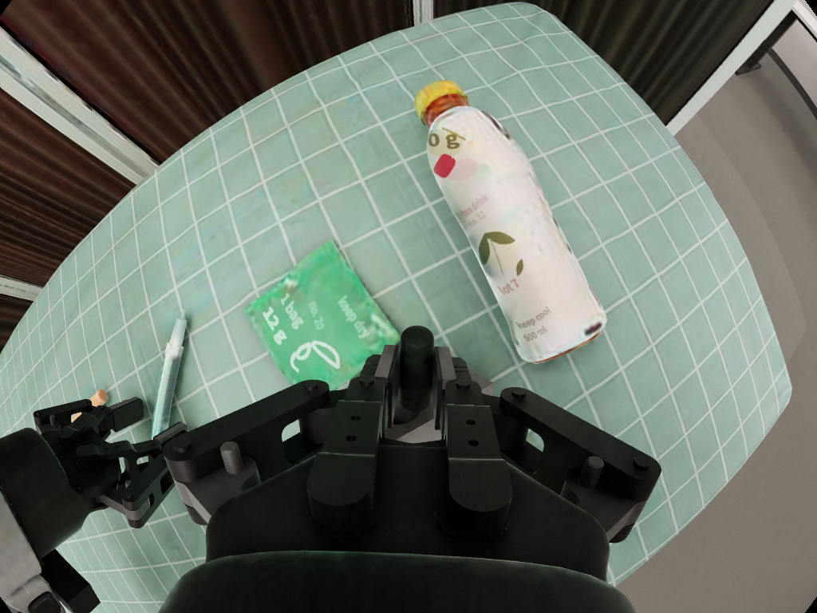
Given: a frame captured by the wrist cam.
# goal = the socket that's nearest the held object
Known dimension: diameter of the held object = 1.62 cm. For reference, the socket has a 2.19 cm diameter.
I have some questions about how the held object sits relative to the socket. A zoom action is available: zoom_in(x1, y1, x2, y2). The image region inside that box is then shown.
zoom_in(340, 280, 530, 470)
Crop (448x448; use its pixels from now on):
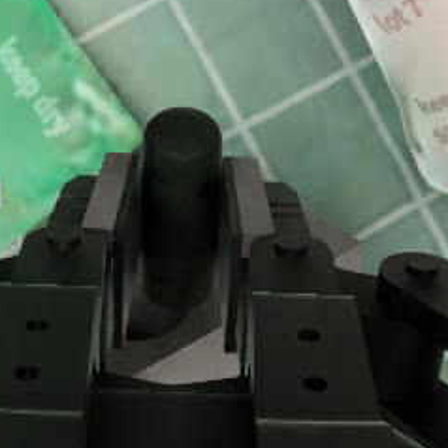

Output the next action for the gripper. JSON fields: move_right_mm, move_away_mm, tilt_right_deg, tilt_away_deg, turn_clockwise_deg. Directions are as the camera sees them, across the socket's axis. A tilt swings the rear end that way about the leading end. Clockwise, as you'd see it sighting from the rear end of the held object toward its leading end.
{"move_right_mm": -8.8, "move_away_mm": -1.6, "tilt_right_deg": -1, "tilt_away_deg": 13, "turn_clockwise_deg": 0}

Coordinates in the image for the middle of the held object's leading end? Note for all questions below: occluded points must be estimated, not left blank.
x=178, y=278

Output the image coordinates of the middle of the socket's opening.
x=136, y=306

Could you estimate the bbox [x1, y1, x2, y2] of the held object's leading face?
[139, 249, 216, 309]

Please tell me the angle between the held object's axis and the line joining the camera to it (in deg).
38.2°

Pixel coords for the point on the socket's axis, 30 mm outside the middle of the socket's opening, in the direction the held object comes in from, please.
x=132, y=187

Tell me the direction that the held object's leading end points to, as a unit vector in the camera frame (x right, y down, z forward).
[0.00, 0.80, 0.60]

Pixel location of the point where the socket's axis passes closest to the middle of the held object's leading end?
x=136, y=284

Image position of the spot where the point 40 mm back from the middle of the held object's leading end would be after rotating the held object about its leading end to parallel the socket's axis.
x=177, y=109

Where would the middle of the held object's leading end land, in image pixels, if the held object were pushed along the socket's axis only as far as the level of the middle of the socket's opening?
x=178, y=300
